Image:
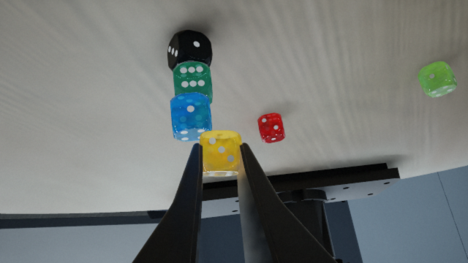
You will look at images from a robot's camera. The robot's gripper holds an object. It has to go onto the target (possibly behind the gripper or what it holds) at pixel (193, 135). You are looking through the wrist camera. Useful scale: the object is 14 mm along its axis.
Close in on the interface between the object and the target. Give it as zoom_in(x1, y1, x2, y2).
zoom_in(170, 70, 310, 210)
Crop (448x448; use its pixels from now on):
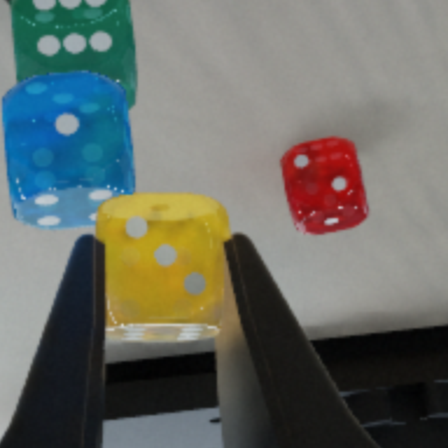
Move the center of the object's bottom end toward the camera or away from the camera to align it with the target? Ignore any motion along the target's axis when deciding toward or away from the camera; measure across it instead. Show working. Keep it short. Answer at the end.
Leading end at (159, 206), target at (74, 208)
Gap along the axis ≈ 2.3 mm
Pushed straight on, it lands at (157, 187)
Its miss has a component of 11.2 px toward the camera
Scale that way ≈ 3.58 px/mm
Offset = 11.2 / 3.58 = 3.1 mm
Answer: Away
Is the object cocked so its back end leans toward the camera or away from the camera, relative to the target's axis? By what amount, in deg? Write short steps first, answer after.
If it were straight, the object would be seen about 67° from end-on
It's seen about 75° from end-on
Its back end leans 75 - 67 = 8° away from the camera, so its leading end points toward the camera
Answer: Away, 8°
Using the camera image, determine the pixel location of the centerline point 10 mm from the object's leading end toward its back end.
(161, 296)
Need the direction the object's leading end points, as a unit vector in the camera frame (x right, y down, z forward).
[-0.02, -0.97, 0.26]
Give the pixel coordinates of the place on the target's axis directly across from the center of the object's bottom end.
(76, 227)
